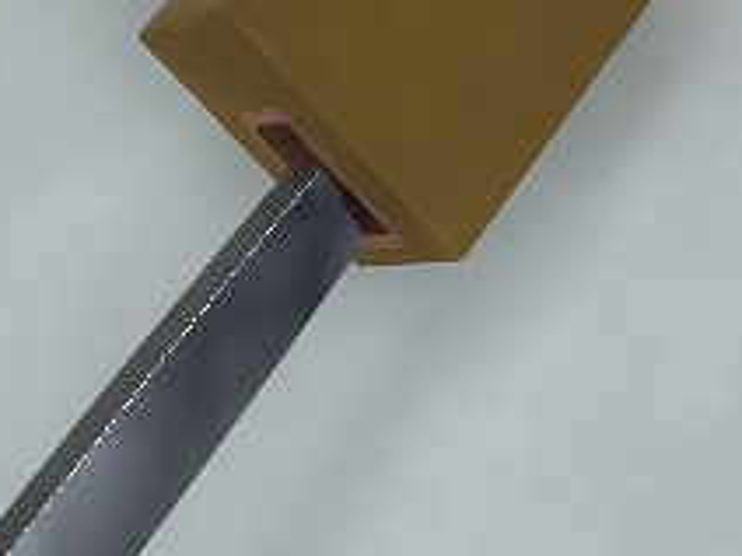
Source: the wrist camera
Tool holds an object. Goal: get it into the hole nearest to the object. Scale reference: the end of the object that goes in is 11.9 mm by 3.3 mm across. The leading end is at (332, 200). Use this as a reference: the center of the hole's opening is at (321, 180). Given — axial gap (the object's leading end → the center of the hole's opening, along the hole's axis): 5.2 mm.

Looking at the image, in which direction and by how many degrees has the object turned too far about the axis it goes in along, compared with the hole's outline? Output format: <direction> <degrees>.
clockwise 24

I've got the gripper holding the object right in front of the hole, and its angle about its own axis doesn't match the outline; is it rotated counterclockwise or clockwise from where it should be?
It's rotated 24° clockwise from where it should be.

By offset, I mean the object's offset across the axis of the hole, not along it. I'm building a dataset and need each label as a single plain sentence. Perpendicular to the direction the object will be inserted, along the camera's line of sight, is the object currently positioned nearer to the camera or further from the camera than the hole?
It is positioned nearer to the camera.

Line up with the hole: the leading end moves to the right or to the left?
left
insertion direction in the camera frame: [0.56, -0.75, 0.36]
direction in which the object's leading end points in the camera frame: [0.56, -0.74, 0.37]
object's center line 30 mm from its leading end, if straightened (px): (121, 471)
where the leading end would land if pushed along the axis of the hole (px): (365, 156)
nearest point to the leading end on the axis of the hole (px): (289, 221)
